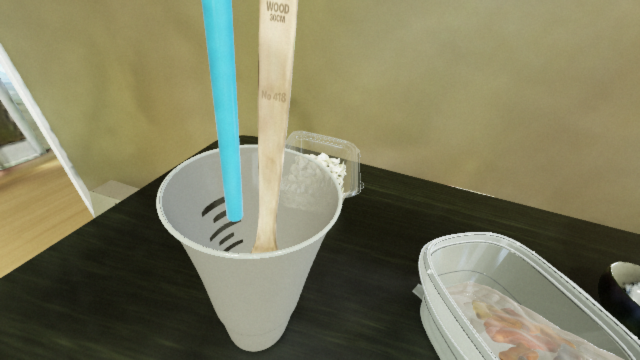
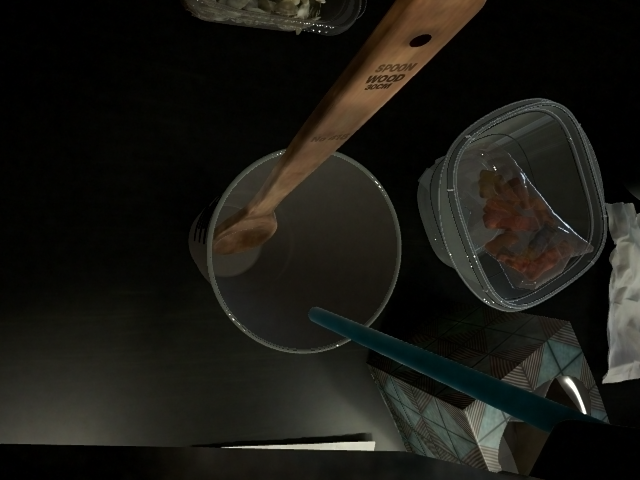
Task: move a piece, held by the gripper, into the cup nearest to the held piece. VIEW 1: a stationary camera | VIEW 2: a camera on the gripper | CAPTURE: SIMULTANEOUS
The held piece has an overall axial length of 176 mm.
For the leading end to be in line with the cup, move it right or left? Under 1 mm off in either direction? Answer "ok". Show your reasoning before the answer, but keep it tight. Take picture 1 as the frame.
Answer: Leading end at x=235, y=216, cup at x=258, y=183
Gap along the axis ≈ 1.8 mm
Pushed straight in, it lands at x=235, y=219
Its miss has a component of 24.4 px left
Scale that way ≈ 2.01 px/mm
Offset = 24.4 / 2.01 = 12.1 mm
Answer: Right

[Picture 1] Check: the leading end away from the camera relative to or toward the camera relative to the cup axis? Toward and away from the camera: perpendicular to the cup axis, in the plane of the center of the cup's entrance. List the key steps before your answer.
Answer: Picture 1: leading end at x=235, y=216, cup at x=258, y=183
Picture 2: leading end at x=314, y=313, cup at x=312, y=250
Let g be the gap along the axis, d the offset away from picture 1's camera, and s the offset to the right in picture 1
s ≈ -12.2 mm
In picture 1 it looks -15.3 mm out along the axis: 0.79 g + 0.61 d + 0.04 s = -15.3
In picture 2 it looks 29.2 mm across the axis (down is positive): -0.84 d - 0.54 s = 29.2
Solving: g = 2.0 mm, d = -26.9 mm
Answer: Toward

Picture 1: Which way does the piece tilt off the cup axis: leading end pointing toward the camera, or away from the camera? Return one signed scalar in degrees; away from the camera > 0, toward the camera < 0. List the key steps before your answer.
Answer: If it were straight, the piece would be seen about 45° from end-on
It's seen about 44° from end-on
Its back end leans 45 - 44 = 1° toward the camera, so its leading end points away from the camera
Answer: 1
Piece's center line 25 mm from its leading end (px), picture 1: x=231, y=173
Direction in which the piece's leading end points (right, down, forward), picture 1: [-0.17, 0.79, 0.58]
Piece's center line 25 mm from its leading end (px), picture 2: x=338, y=324
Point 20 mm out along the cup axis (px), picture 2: x=330, y=253
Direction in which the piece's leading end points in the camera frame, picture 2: [-0.41, -0.04, 0.91]
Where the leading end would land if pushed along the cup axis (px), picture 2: x=313, y=313
